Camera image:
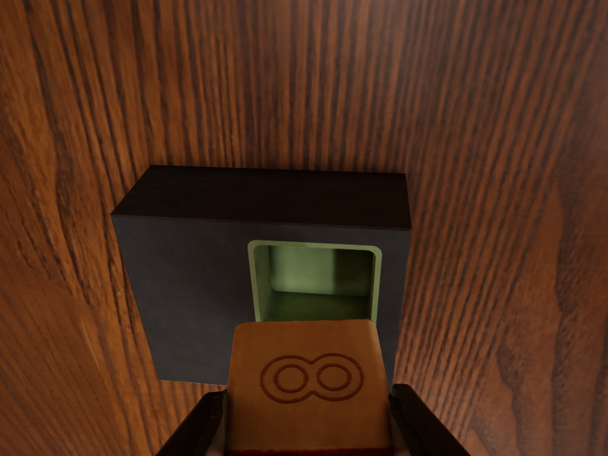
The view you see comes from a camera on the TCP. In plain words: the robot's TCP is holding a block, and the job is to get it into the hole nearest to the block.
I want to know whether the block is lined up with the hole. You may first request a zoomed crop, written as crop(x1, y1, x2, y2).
crop(140, 116, 480, 456)
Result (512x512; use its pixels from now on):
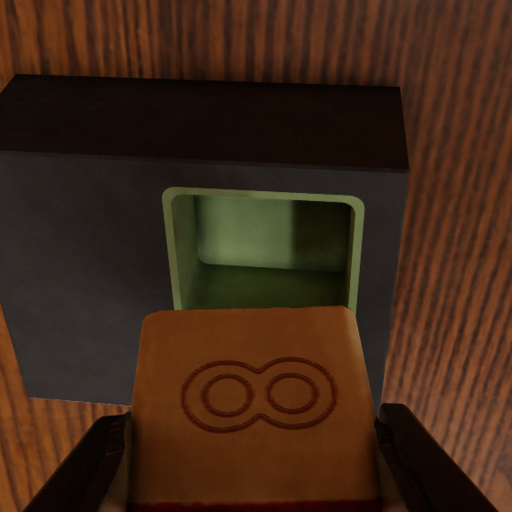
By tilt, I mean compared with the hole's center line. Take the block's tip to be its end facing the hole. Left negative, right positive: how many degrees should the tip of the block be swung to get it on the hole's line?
8.0°
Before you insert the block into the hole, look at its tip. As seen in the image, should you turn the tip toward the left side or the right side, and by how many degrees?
The right side, 8.0 degrees
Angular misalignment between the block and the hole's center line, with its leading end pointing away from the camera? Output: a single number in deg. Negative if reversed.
1.5
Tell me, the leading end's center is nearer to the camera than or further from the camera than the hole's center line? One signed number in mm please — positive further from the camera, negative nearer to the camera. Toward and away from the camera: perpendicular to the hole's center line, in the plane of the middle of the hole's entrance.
-3
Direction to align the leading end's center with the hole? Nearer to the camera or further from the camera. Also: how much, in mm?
3 mm further
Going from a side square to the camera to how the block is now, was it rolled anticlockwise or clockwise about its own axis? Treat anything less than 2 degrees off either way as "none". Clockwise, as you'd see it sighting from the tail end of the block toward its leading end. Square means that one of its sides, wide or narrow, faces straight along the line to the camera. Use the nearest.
none
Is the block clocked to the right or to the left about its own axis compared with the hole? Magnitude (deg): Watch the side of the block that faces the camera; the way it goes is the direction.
0.5 degrees right
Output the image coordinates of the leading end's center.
[250, 377]
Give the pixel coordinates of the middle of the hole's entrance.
[262, 268]
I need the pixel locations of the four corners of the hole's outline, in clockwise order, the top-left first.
[169, 193], [356, 203], [346, 335], [183, 323]
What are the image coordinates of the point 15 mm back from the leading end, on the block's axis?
[253, 465]
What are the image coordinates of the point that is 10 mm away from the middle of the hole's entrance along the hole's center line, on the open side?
[256, 306]
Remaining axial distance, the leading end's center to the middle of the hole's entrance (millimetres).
28 mm
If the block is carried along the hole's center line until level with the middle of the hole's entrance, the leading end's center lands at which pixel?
[267, 257]
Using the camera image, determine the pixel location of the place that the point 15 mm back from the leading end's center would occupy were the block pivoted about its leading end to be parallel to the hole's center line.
[237, 465]
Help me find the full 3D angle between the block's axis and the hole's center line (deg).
8.2
